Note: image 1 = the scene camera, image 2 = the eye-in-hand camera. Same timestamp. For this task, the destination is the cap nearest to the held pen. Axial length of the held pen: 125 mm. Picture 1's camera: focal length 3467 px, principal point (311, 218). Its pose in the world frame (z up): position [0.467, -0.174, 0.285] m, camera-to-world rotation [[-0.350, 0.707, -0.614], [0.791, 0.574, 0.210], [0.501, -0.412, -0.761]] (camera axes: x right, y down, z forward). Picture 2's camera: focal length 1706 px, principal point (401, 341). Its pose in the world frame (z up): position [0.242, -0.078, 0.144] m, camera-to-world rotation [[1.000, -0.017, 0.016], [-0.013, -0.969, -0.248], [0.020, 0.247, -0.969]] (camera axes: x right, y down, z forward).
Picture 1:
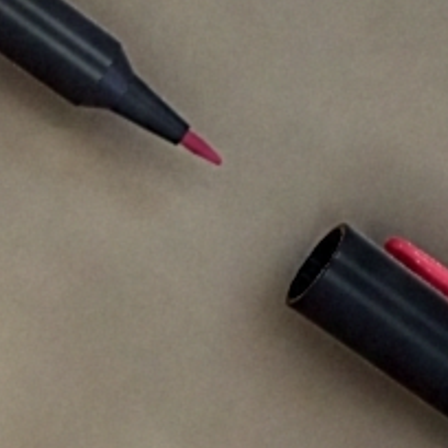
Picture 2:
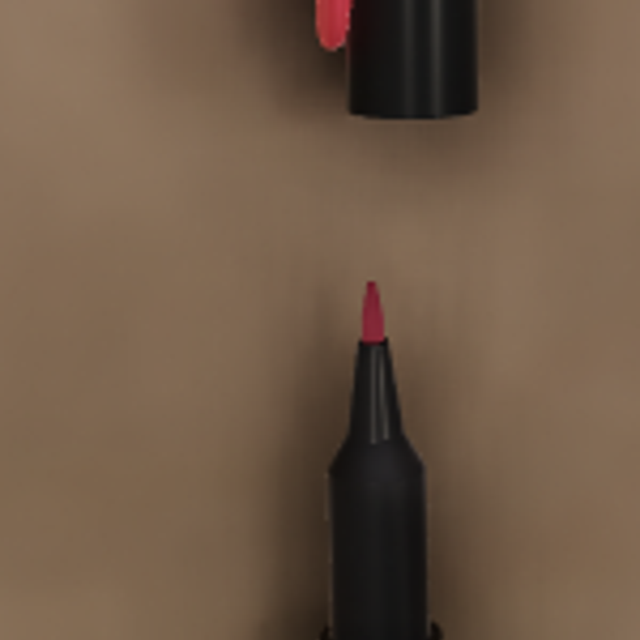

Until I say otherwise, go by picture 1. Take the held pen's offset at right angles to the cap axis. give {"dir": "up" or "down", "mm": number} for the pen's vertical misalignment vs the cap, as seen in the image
{"dir": "up", "mm": 2.7}
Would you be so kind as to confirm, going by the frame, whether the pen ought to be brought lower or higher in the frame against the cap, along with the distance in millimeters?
Lower, 2.7 mm
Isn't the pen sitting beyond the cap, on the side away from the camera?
Yes
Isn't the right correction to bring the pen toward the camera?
Yes
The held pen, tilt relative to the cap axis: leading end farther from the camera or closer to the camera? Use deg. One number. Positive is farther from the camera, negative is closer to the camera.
0
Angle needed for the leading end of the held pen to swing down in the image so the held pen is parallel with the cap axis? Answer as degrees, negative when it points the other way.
0
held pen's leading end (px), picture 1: (222, 163)
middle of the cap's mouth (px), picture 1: (315, 263)
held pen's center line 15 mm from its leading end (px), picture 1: (107, 81)
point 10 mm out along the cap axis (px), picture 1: (239, 208)
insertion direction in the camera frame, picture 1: [0.79, 0.57, 0.21]
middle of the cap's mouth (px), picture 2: (412, 111)
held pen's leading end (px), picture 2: (371, 280)
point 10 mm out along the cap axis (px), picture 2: (414, 233)
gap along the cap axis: 13.9 mm
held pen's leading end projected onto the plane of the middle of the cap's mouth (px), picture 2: (368, 112)
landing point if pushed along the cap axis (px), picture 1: (326, 239)
